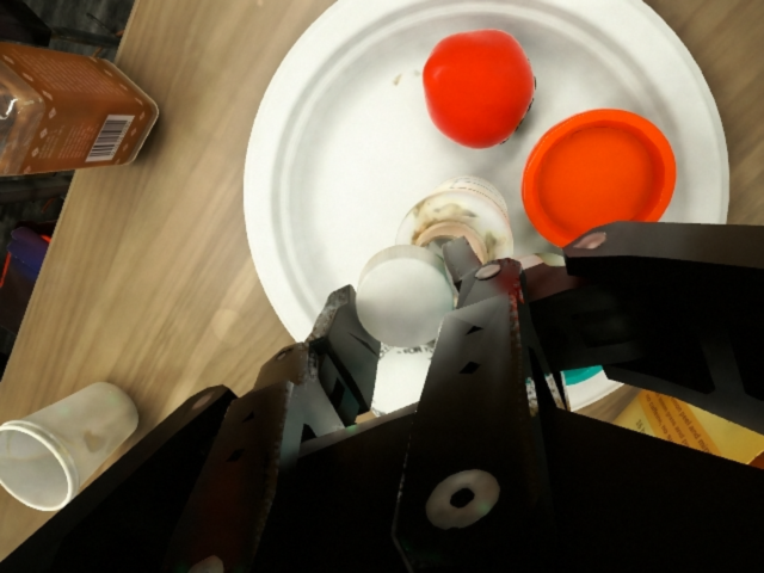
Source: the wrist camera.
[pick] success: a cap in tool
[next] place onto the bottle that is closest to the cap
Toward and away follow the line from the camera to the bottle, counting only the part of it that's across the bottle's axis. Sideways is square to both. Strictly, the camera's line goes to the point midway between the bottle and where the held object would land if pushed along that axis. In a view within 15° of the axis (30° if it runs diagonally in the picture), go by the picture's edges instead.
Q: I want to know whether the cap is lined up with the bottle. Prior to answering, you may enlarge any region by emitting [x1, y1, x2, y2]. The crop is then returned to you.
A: [290, 180, 510, 400]
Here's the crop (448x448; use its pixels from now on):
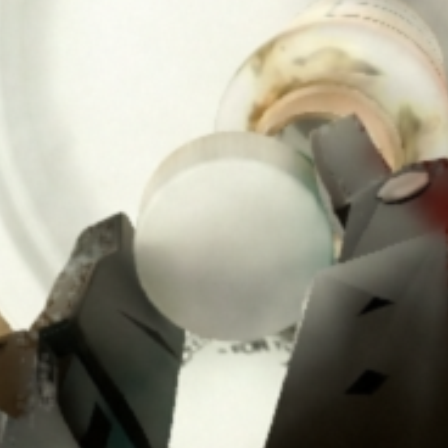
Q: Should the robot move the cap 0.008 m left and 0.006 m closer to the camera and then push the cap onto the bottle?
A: Not yet. That move goes the wrong way. Swing the cap's tail end 10° left, pivoting on its leading end. Move the cap 0.008 m right and 0.006 m closer to the camera. Then slide it straight on.
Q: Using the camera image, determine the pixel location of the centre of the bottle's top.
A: (317, 178)
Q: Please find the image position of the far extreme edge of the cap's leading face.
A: (196, 301)
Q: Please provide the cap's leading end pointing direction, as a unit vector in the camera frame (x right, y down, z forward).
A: [0.07, -0.37, 0.93]
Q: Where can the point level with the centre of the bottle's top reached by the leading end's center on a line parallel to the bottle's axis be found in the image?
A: (256, 187)
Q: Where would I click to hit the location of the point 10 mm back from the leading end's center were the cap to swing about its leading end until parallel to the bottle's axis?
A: (220, 246)
